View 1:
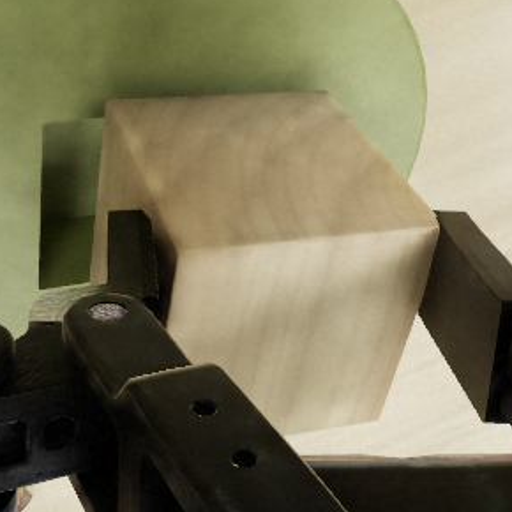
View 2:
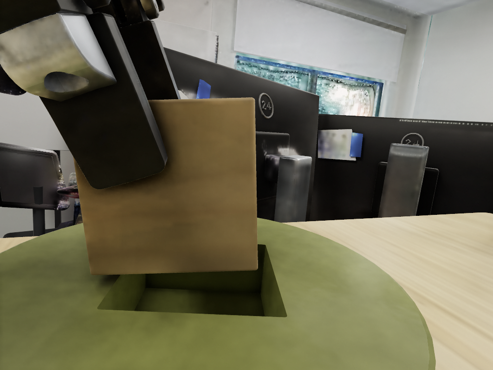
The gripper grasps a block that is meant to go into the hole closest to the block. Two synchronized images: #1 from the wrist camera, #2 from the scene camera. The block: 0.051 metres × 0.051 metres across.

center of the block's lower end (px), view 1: (204,190)
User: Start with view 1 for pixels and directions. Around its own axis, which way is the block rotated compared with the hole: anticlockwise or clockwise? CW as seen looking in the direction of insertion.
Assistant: clockwise
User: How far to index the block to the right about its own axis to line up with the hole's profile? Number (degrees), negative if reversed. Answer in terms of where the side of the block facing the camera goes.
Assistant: -2
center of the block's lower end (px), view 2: (188,240)
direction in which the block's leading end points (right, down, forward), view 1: [-0.28, -0.54, 0.79]
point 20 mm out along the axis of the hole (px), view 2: (205,214)
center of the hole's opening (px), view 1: (149,199)
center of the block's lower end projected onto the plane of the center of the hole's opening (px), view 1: (196,174)
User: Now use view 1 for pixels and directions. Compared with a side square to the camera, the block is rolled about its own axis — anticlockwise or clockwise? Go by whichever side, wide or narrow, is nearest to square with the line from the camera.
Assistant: clockwise
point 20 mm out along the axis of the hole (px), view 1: (174,260)
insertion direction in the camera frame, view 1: [-0.28, -0.63, 0.72]
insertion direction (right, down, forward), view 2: [-0.09, 0.98, 0.19]
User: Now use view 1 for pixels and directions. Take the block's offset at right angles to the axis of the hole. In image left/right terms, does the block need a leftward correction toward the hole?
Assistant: Yes
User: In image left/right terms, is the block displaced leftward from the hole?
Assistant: No
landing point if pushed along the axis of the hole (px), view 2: (187,254)
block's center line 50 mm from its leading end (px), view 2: (179,106)
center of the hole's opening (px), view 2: (202,268)
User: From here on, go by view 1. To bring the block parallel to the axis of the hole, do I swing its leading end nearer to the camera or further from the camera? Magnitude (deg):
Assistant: nearer, 6°
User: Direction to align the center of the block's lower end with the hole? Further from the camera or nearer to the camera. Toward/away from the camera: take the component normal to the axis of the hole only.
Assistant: further
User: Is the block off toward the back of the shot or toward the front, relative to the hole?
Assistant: Toward the front
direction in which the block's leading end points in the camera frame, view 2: [0.02, 0.98, 0.22]
